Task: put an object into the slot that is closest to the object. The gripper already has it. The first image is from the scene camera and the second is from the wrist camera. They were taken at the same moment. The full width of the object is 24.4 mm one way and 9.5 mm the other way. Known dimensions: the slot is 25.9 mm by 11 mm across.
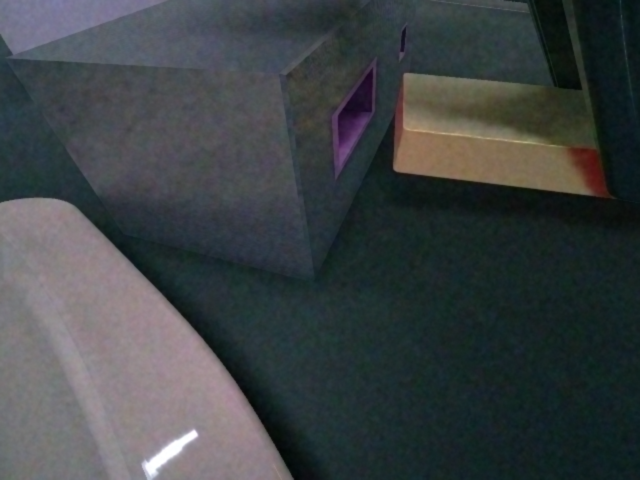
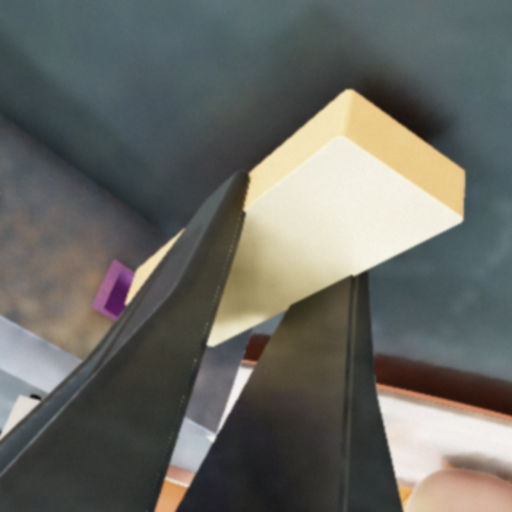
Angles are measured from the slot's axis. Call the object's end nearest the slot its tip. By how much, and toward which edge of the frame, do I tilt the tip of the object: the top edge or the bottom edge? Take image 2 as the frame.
12.0° toward the top edge
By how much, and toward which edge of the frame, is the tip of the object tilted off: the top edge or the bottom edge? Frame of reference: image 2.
12.0° toward the bottom edge
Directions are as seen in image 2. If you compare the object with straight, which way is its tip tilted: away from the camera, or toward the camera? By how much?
Away from the camera, 4.8 degrees
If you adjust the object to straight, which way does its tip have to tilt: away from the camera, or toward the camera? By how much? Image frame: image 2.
Toward the camera, 4.8 degrees
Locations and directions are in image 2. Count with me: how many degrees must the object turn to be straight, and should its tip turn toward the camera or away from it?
4.8 degrees, toward the camera.
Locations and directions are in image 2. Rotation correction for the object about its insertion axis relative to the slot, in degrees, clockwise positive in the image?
+1.9
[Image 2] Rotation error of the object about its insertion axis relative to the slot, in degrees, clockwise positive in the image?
-1.9
